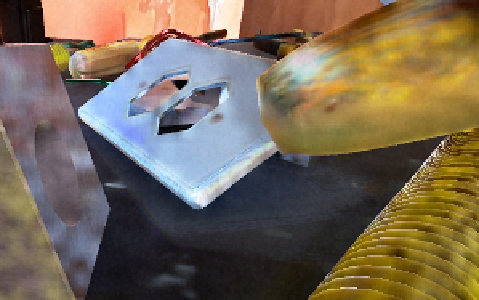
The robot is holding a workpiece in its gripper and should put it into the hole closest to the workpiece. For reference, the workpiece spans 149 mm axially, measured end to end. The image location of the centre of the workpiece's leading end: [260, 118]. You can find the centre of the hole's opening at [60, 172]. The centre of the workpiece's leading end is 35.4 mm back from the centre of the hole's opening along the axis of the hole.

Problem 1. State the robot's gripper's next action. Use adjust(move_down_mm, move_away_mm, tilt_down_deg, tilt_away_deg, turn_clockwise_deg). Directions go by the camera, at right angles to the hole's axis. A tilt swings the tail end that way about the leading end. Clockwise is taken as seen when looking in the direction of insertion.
adjust(-1.6, 3.2, 1, 0, 0)
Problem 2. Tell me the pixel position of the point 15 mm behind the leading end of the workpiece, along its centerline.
[373, 82]
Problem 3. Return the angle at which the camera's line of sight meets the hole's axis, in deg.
72 degrees
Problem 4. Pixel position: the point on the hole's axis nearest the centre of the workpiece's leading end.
[254, 110]
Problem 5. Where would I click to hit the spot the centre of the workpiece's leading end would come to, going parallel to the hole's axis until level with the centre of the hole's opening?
[57, 181]
